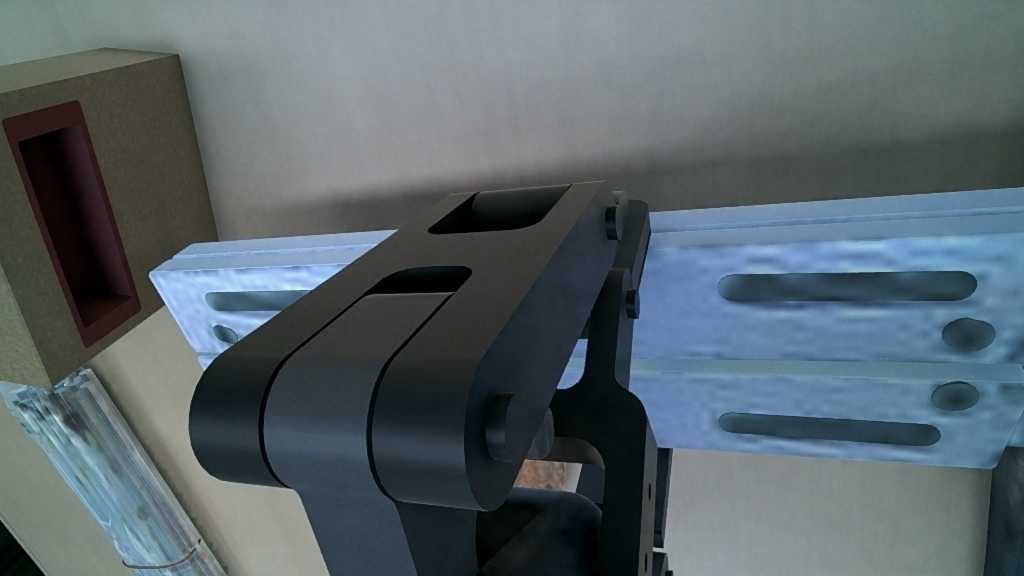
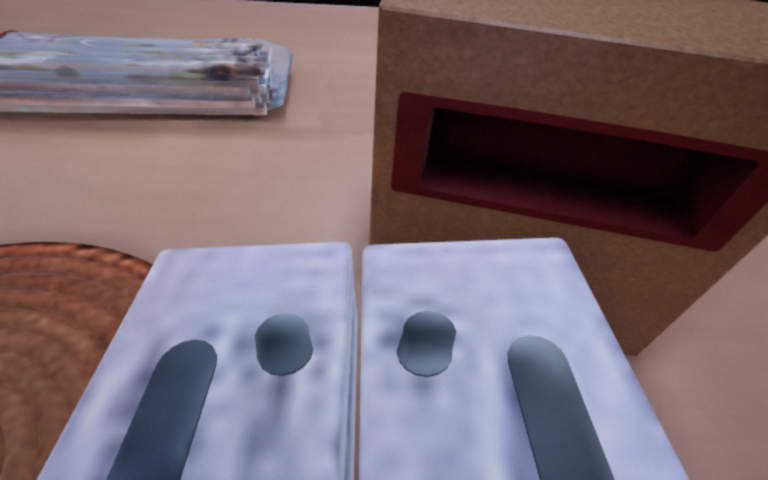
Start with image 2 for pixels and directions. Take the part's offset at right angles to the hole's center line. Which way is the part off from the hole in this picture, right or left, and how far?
Left, 34.4 mm
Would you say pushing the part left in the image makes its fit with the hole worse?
Yes
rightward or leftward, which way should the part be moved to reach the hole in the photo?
rightward
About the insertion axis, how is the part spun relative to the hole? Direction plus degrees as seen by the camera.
CCW 4°
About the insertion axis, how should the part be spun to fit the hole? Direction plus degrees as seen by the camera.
CW 4°
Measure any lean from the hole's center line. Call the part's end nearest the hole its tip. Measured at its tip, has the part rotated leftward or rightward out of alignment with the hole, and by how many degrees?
Leftward, 15°
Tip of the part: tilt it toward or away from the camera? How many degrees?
Toward, 4°
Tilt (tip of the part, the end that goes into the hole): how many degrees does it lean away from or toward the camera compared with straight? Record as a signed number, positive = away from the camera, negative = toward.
4°
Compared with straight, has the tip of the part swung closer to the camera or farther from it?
farther
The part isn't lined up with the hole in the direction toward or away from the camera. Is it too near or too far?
Too near
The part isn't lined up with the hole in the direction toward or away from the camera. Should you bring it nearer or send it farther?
Farther
